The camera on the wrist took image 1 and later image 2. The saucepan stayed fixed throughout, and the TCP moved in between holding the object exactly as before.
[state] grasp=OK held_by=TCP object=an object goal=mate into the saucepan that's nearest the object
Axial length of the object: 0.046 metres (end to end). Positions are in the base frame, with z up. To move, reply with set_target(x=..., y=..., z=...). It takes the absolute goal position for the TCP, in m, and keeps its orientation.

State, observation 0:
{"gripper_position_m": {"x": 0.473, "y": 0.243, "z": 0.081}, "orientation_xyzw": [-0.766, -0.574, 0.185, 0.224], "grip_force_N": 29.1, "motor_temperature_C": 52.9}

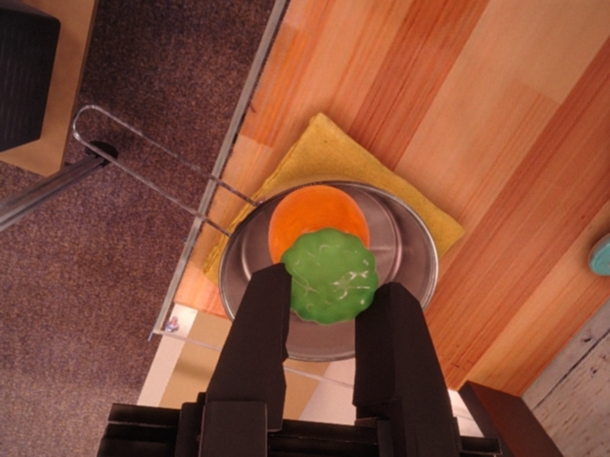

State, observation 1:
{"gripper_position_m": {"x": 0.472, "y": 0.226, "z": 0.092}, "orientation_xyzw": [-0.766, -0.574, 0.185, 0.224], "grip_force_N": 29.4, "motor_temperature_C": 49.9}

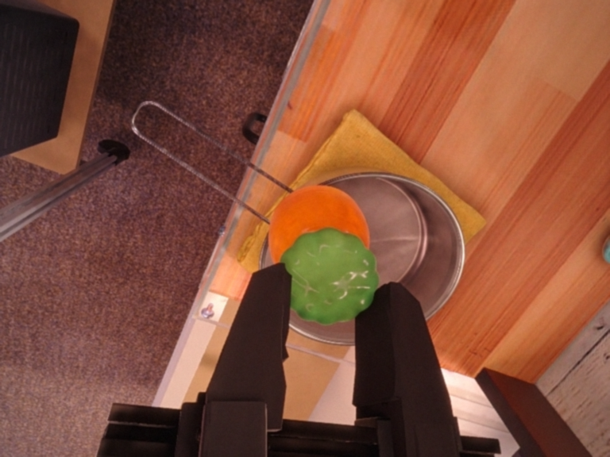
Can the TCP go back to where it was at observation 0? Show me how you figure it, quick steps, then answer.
Now at {"x": 0.472, "y": 0.226, "z": 0.092}
Move by {"x": 0.001, "y": 0.017, "z": -0.011}
x: 0.472 + 0.001 = 0.473
y: 0.226 + 0.017 = 0.243
z: 0.092 - 0.011 = 0.081
Answer: set_target(x=0.473, y=0.243, z=0.081)

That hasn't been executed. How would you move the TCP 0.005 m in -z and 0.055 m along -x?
set_target(x=0.417, y=0.226, z=0.087)
